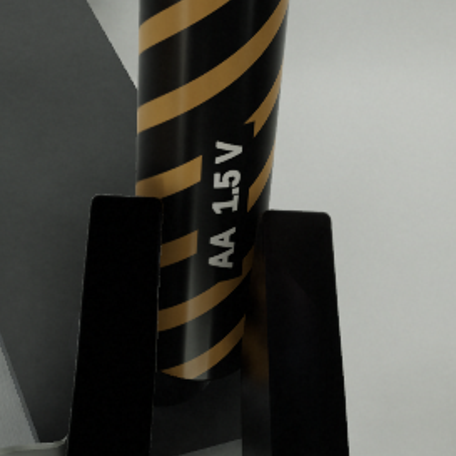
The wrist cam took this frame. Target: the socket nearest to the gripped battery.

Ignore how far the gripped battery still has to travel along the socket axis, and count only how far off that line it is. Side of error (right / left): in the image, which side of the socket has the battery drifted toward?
Right
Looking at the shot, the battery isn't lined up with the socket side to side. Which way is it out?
Right
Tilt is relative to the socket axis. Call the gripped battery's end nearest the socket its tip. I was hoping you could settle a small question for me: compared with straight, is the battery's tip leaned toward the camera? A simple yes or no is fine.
Yes
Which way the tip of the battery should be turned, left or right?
It should be turned to the left.
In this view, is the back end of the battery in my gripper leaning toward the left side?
Yes
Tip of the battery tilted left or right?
Right
